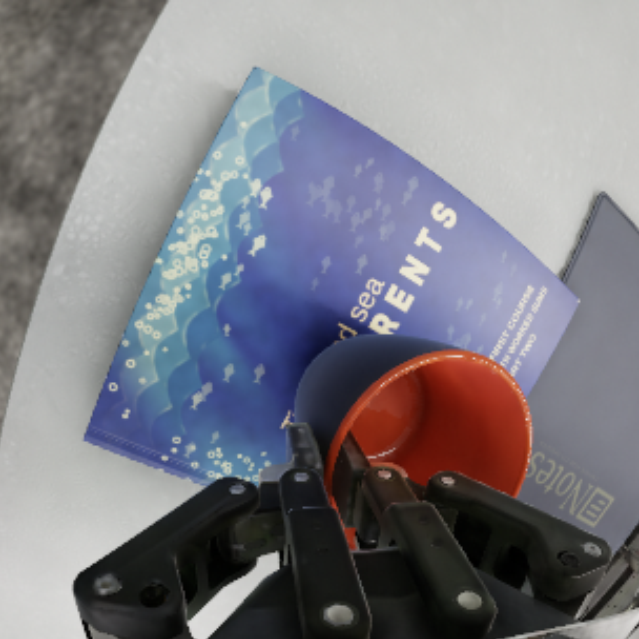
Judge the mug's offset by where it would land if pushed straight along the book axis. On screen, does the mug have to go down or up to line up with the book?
Up
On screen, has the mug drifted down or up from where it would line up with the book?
Down
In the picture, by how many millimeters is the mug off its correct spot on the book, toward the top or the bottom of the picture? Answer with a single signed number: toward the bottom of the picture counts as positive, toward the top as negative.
+19.9 mm
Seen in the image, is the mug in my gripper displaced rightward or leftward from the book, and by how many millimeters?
Leftward, 4.3 mm
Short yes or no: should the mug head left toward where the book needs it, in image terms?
No
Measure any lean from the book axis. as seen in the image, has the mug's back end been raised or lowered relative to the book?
it's been raised.
